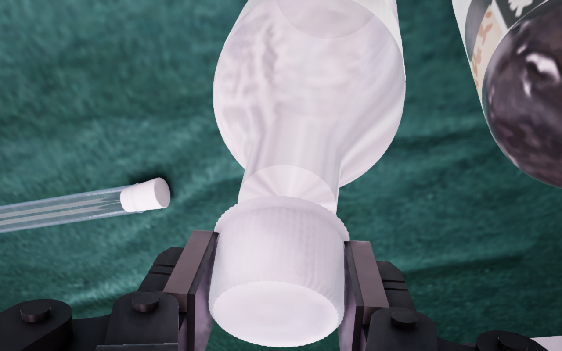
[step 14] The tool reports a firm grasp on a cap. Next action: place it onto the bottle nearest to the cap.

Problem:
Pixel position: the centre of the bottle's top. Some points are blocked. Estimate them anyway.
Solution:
[286, 207]
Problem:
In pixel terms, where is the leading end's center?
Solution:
[281, 240]
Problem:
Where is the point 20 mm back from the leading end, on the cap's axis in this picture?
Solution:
[275, 308]
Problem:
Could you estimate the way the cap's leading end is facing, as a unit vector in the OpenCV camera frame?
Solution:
[0.07, -0.72, 0.69]
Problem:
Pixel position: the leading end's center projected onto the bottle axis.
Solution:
[283, 226]
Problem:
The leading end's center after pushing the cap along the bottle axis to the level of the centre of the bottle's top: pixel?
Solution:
[285, 220]
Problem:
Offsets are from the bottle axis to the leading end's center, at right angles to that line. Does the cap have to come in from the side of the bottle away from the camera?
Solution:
Yes
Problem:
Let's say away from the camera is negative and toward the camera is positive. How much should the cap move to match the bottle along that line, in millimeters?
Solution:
+4.6 mm
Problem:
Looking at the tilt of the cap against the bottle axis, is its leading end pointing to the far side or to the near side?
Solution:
Near side
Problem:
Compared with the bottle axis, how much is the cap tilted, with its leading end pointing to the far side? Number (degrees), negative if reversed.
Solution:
-11
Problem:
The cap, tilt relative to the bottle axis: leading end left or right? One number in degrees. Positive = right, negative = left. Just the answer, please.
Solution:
-5
